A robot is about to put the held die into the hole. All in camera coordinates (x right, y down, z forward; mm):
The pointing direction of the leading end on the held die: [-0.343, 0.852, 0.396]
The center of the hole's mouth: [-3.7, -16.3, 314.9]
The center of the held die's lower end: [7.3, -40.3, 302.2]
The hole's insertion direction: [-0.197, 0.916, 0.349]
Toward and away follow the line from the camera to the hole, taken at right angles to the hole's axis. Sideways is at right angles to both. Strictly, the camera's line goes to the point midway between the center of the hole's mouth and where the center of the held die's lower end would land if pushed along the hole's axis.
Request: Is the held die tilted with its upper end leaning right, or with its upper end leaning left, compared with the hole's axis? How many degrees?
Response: 9° right

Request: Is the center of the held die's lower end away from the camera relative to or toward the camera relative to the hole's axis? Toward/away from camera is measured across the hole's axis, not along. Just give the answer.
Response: toward

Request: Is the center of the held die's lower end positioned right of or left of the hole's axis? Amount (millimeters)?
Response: 5.7 mm right

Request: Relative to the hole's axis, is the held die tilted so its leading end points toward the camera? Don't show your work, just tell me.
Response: no
